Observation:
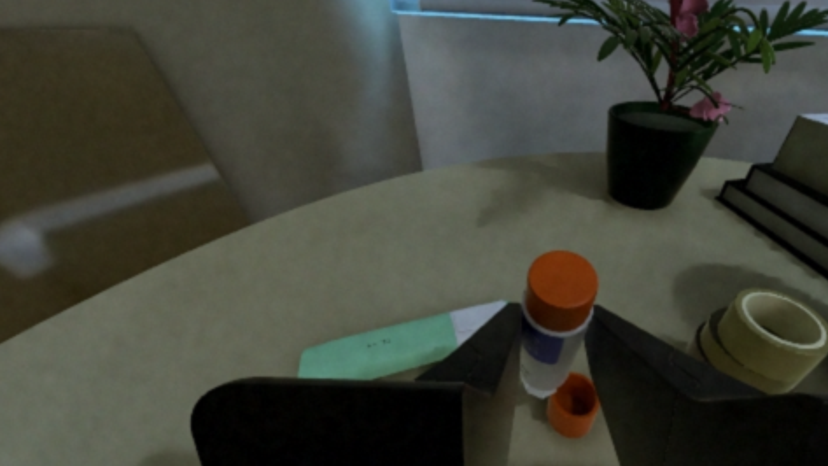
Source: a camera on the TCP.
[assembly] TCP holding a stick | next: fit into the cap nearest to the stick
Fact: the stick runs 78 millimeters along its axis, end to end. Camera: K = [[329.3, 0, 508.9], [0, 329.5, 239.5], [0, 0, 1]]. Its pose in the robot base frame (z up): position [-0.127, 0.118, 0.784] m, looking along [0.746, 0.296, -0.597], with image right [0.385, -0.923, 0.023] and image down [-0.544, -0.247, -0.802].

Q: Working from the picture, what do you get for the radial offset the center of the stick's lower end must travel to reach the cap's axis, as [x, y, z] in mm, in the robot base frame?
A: [2.2, -15.7, 0.0]
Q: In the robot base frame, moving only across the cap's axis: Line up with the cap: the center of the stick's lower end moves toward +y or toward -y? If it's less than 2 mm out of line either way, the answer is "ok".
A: -y
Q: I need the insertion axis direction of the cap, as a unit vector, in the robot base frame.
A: [0.00, 0.00, -1.00]
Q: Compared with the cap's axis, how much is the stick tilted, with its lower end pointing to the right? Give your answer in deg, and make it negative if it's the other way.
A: -3
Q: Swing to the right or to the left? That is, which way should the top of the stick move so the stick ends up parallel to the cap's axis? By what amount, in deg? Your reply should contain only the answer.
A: Left, 3 degrees
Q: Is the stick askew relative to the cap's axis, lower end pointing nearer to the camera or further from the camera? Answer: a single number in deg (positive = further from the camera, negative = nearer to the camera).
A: 13
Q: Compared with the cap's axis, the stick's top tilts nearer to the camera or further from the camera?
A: Nearer
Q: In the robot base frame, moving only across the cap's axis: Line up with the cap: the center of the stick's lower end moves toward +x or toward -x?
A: +x
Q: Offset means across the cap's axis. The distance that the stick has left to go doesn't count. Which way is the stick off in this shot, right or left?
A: It's off to the left.
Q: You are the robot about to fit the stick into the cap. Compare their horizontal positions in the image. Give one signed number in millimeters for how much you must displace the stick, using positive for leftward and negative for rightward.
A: -16 mm
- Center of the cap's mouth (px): (575, 394)
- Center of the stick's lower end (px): (540, 377)
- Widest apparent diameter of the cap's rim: 45 px
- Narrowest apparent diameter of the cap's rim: 38 px
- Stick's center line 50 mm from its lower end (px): (552, 326)
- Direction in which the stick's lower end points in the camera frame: [0.00, 0.65, 0.76]
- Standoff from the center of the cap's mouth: 6 mm
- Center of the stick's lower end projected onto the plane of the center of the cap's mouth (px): (539, 385)
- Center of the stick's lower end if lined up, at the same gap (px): (577, 387)
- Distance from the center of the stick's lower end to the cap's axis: 16 mm
